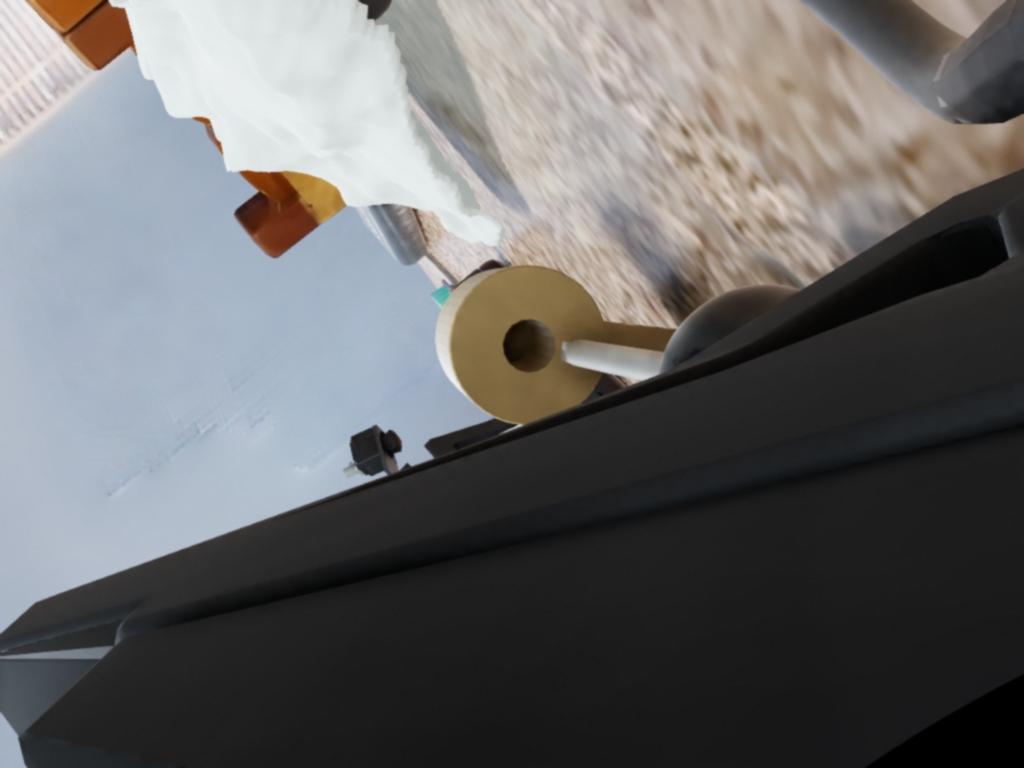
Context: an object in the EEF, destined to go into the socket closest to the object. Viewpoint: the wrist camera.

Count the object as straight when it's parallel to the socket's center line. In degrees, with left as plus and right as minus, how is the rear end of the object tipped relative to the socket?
-6°
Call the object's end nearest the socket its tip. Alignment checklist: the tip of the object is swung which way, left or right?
left
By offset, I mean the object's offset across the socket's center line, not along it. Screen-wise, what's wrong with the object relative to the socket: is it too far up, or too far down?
It's too far down on the screen.
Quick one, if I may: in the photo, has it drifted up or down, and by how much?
Down, 0.8 mm
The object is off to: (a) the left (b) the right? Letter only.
b
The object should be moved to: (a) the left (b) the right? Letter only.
a
